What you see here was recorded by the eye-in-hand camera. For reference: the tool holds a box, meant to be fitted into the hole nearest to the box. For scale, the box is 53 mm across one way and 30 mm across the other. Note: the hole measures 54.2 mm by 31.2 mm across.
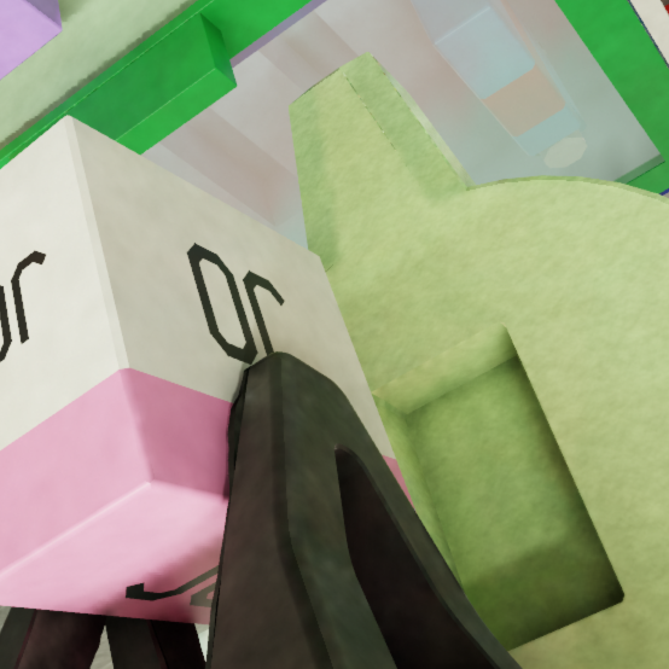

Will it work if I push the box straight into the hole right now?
No. Swing the box's back end 5 degrees up in the image, pivoting on its leading end. Move the box 6.6 mm up in the image and 13.6 mm toward the camera. Then guide it straight in.
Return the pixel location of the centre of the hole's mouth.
(481, 484)
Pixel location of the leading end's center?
(297, 432)
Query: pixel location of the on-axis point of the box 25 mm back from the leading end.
(199, 399)
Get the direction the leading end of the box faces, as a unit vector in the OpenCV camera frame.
[0.59, 0.35, 0.73]
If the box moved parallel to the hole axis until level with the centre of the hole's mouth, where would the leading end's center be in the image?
(406, 486)
